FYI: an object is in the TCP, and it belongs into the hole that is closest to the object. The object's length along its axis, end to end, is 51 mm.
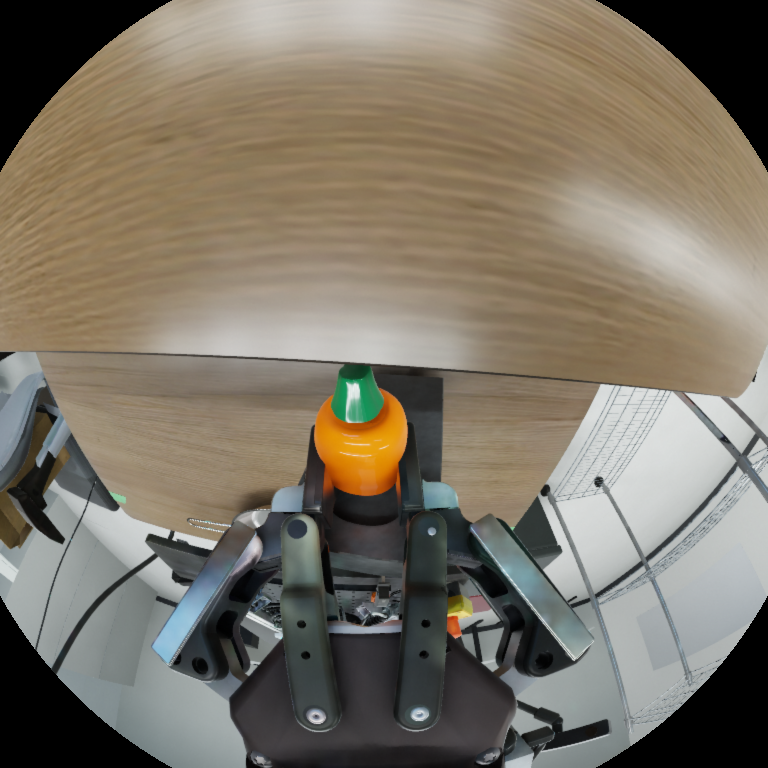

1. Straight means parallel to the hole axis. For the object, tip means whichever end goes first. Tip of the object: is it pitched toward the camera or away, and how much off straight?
Away, 12°
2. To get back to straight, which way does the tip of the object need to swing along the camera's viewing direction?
Toward the camera
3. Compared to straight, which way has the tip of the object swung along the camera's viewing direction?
Away from the camera
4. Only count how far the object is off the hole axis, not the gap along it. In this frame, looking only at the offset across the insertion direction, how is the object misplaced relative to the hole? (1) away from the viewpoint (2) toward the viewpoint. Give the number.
1
